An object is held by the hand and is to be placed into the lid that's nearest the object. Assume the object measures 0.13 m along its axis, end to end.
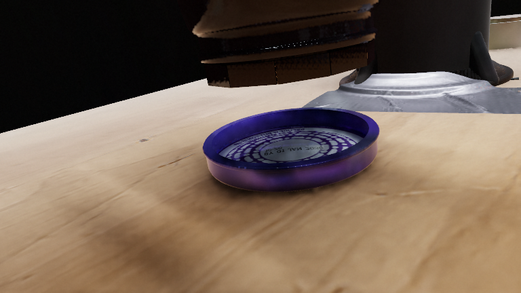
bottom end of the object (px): (288, 71)
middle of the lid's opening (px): (288, 131)
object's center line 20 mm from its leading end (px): (282, 12)
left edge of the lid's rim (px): (212, 140)
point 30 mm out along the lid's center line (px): (279, 52)
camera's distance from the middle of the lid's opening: 13.1 cm
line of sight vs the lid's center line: 72.0°
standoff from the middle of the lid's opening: 22.9 mm
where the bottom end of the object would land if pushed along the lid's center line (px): (295, 130)

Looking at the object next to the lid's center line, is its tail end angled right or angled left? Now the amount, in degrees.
0.0°

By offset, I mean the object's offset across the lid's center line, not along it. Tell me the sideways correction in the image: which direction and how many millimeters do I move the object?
Left, 2.6 mm

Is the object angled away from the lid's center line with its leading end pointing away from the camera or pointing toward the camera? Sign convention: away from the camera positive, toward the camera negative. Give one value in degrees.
-0.1
